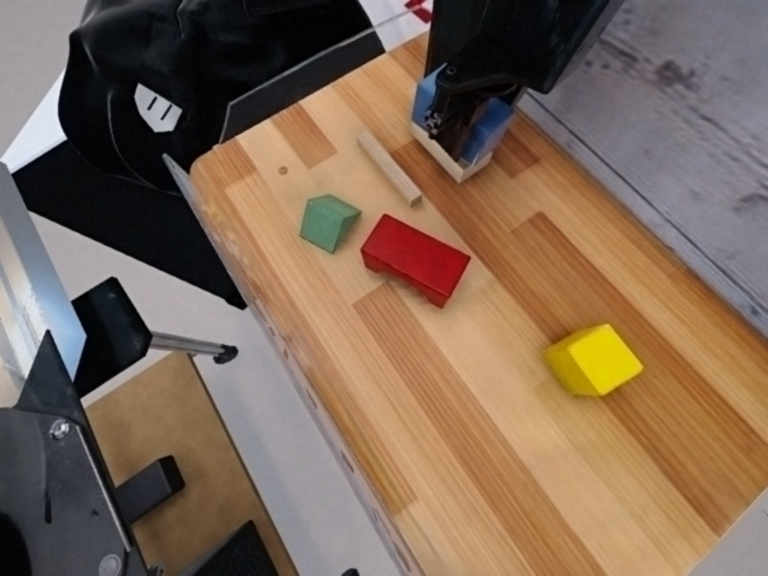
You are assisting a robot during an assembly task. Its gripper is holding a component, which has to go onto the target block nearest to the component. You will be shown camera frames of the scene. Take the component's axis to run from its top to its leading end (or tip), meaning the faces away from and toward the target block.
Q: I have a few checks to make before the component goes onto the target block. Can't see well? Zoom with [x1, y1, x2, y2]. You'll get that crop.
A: [410, 70, 560, 220]
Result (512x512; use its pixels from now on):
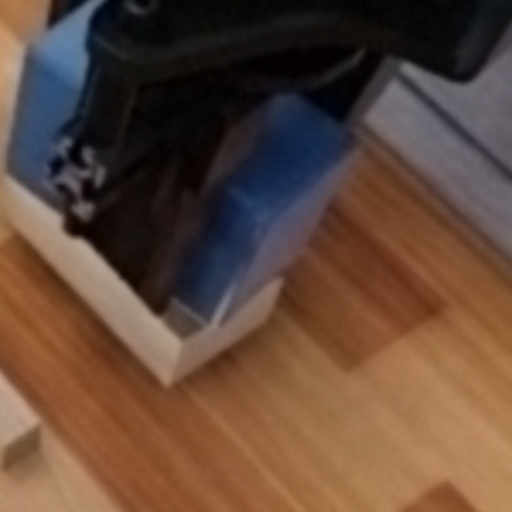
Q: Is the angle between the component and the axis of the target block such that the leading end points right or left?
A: Left
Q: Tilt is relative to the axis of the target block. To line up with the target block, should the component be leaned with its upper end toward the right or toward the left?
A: Its upper end should be leaned toward the left.
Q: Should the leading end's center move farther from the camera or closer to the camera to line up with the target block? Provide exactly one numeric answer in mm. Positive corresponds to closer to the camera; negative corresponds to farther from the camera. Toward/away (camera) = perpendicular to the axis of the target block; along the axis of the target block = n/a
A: -2.5
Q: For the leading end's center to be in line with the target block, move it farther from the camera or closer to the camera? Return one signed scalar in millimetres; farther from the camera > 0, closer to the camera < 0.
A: 2.5
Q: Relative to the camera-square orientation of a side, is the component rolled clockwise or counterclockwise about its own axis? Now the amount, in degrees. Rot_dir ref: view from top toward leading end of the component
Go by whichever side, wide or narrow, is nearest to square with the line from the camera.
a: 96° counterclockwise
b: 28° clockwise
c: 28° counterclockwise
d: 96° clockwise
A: b
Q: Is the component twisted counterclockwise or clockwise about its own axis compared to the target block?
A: Counterclockwise
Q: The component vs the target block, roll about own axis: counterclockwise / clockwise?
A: Counterclockwise
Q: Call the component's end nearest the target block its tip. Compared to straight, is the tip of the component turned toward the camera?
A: Yes
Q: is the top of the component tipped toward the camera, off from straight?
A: no
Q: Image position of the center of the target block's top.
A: (142, 215)
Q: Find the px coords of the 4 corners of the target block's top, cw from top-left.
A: (2, 160), (105, 95), (288, 273), (182, 345)
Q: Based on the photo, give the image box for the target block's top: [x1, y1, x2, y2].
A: [2, 95, 288, 345]
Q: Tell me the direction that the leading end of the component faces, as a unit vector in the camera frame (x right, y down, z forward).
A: [-0.03, 0.35, 0.94]
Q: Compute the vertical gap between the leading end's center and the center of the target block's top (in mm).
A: 3.2 mm
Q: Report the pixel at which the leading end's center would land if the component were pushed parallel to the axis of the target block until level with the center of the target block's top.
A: (146, 225)
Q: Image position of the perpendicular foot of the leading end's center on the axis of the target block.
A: (144, 203)
